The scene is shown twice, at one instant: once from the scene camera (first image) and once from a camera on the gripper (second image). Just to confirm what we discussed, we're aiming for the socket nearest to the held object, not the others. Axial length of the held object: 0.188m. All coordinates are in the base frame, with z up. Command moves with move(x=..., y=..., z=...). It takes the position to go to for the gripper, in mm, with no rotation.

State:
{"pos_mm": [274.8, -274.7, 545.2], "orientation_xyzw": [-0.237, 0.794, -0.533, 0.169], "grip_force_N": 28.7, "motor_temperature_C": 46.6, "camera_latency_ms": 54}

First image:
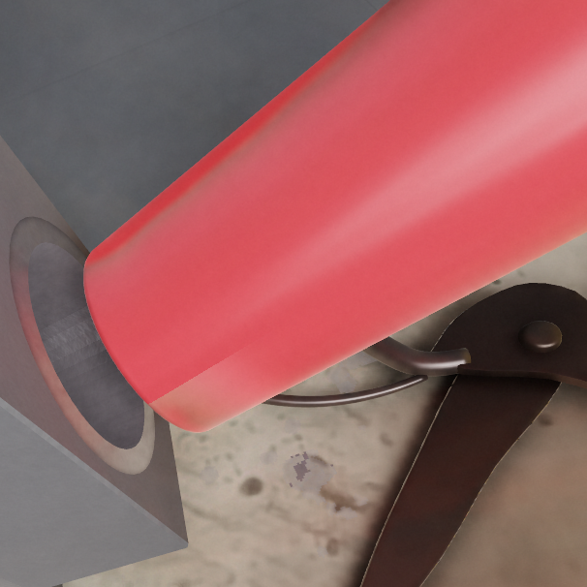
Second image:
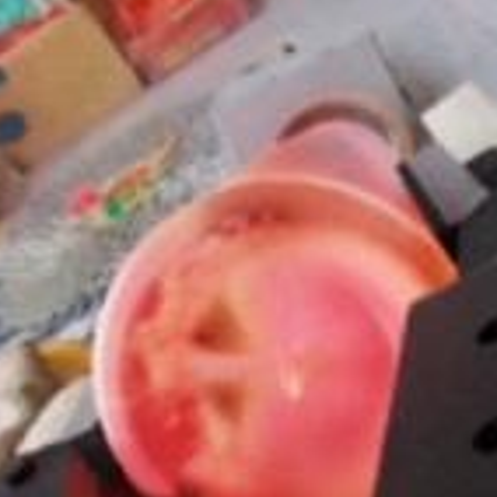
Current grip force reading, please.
28.7 N
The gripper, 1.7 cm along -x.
move(x=257.8, y=-274.7, z=545.2)
